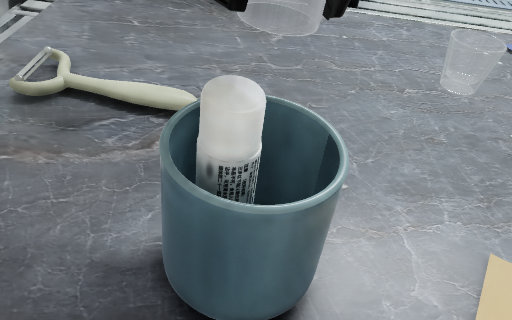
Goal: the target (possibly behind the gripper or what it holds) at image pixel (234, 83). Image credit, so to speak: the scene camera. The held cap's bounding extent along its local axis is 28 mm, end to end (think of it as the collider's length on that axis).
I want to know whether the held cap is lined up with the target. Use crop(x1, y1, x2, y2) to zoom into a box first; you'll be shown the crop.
crop(200, 0, 390, 190)
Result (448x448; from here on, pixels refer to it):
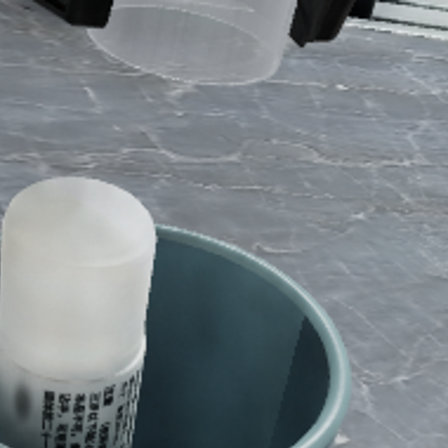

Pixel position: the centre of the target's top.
[80, 197]

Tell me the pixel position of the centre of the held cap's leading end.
[183, 42]

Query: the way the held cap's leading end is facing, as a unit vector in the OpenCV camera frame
[-0.17, 0.77, 0.62]

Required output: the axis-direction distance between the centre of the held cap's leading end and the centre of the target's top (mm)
27 mm

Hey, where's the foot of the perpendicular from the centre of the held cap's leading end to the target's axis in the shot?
[96, 18]

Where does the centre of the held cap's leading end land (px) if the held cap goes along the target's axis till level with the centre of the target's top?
[156, 222]

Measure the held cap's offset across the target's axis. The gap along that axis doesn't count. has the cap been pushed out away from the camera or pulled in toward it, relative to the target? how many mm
pulled in toward the camera, 5 mm

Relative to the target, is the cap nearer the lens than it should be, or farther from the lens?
Nearer

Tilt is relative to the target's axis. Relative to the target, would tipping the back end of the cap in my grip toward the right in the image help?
No

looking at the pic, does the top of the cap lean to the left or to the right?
right
